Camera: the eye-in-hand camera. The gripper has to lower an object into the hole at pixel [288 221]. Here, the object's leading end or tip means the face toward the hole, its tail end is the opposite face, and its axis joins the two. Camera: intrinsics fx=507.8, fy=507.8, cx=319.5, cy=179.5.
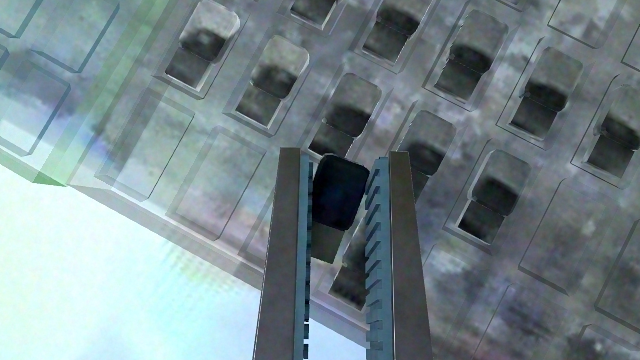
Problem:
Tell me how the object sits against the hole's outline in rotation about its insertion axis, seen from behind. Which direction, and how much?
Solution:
Counterclockwise, 8 degrees
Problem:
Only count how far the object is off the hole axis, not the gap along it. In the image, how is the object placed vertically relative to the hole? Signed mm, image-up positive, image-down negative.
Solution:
+5 mm
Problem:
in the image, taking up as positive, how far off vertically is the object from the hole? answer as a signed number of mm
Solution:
+5 mm
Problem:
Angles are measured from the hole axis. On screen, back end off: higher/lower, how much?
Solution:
Lower, 13°
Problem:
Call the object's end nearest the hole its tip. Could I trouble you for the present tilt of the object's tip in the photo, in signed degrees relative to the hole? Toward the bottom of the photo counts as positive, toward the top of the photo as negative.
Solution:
-13°
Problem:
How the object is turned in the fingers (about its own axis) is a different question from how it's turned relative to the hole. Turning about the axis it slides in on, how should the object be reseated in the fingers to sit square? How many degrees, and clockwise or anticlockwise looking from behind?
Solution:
18 degrees anticlockwise
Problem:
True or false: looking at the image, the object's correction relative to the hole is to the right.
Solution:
False
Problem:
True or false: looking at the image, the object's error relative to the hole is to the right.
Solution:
True
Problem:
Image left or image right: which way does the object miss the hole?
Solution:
Image right
